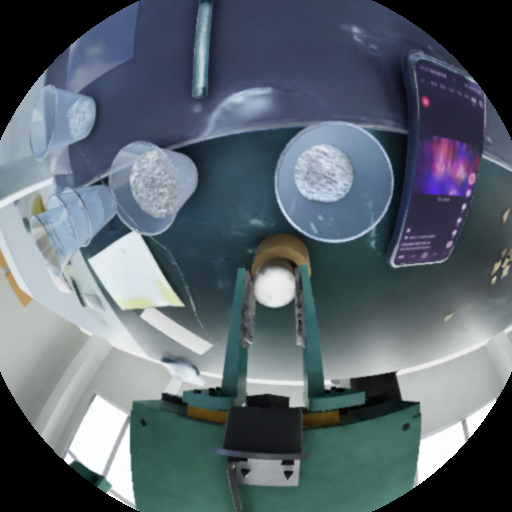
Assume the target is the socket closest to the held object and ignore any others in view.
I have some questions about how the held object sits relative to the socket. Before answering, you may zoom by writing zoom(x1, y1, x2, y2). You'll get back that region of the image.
zoom(230, 220, 330, 320)
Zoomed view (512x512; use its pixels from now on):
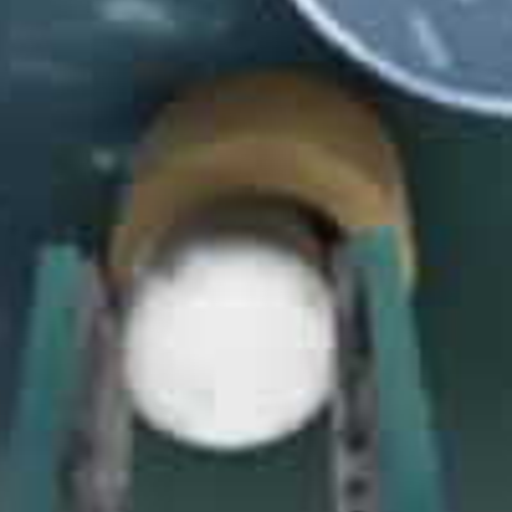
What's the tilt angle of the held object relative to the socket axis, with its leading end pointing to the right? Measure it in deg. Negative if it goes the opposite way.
-2
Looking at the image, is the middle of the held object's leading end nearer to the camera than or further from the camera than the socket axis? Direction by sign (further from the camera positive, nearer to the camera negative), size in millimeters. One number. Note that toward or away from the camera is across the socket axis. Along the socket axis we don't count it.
-1.4
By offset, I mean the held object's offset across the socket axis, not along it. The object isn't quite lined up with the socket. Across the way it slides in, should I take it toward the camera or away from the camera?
away
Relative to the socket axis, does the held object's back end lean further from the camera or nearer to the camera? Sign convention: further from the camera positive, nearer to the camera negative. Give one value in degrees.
-12
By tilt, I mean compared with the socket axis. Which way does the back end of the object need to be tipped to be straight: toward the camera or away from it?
The back end needs to be tipped away from the camera.
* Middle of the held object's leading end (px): (231, 281)
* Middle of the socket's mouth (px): (260, 275)
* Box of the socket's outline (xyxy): [163, 191, 357, 349]
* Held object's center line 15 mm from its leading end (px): (228, 327)
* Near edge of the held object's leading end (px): (239, 191)
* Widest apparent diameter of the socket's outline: 195 px
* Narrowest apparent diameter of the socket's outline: 159 px
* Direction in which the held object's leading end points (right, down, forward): [0.12, -0.31, 0.94]
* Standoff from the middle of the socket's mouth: 4.5 mm
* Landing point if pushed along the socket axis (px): (233, 264)
